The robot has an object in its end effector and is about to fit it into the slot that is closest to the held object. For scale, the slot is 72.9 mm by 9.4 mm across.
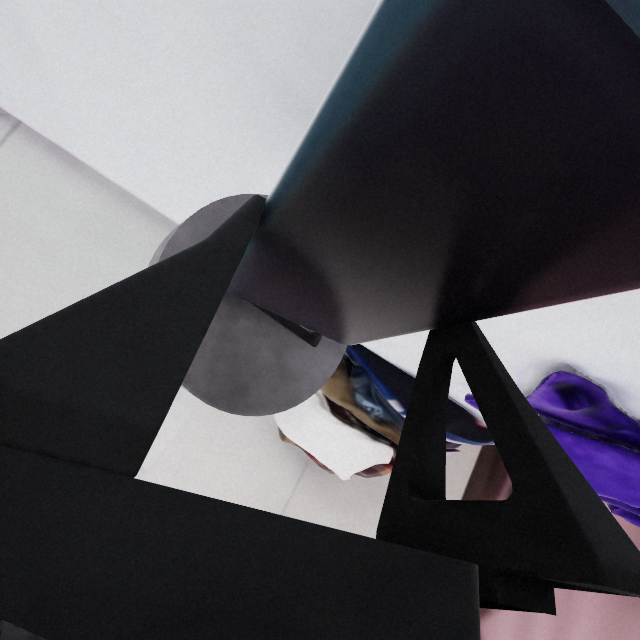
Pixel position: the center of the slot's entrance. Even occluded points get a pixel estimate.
[270, 306]
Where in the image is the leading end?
[288, 312]
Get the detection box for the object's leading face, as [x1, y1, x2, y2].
[221, 275, 348, 345]
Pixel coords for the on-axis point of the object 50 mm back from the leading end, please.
[331, 288]
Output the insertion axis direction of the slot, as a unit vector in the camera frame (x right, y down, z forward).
[-0.57, -0.03, 0.82]
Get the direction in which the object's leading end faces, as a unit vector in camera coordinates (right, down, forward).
[-0.40, 0.16, 0.91]
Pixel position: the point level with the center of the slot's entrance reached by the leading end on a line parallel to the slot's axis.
[279, 312]
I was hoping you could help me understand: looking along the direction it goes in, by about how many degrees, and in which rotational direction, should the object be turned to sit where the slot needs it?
7.0° clockwise
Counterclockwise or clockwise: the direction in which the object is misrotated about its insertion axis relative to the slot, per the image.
counterclockwise
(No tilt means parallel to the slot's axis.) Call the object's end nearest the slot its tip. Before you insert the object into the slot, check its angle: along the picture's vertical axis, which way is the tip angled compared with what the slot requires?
Down
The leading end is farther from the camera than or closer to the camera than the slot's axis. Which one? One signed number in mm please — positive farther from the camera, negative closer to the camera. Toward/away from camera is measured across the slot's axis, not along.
4.9
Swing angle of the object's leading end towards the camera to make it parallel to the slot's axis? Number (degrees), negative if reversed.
11.3
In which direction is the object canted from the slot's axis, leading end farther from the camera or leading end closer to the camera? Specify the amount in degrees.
farther, 11.3 degrees
